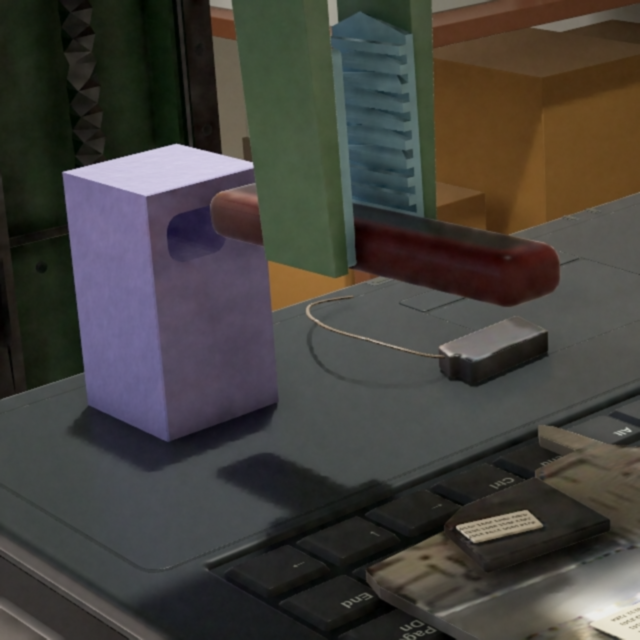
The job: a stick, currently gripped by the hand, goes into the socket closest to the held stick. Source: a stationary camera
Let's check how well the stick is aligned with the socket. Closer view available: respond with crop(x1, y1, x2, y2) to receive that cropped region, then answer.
crop(130, 10, 400, 280)
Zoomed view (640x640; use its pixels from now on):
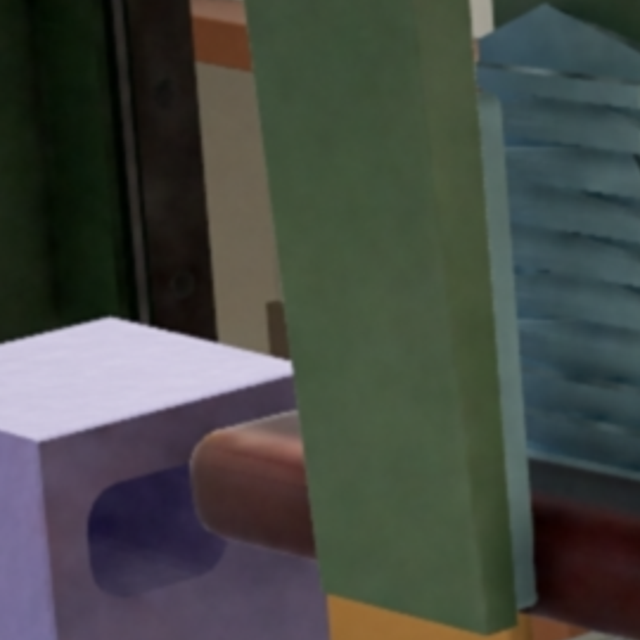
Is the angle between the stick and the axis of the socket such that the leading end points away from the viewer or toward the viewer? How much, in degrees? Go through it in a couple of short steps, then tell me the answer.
If it were straight, the stick would be seen about 39° from end-on
It's seen about 38° from end-on
Its tail end leans 39 - 38 = 1° toward the viewer, so its leading end points away from the viewer
Answer: Away, 1°
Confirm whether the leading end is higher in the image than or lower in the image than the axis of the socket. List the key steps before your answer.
Leading end at (241, 469), socket at (158, 530)
Gap along the axis ≈ 10.5 mm
Pushed straight in, it lands at (177, 451)
Its miss has a component of 80.5 px toward the top of the picture
Scale that way ≈ 10.07 px/mm
Offset = 80.5 / 10.07 = 8.0 mm
Answer: Higher
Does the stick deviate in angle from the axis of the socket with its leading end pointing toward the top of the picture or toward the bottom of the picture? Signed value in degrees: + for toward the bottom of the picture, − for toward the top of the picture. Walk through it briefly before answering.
Leading end at (241, 469)
50 mm back along its center line: (575, 546)
If it were straight, that would be at (578, 563)
The difference has a component of 15.6 px toward the top of the picture
At about 11.17 px/mm, that's 15.6 / 11.17 = 1.4 mm
Its tail end leans asin(1.4 / 50) = 2° that way, so its leading end points toward the bottom of the picture
Answer: 2
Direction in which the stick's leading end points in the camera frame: [-0.63, -0.18, 0.75]
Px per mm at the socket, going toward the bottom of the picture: 10.1
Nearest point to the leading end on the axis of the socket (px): (221, 549)
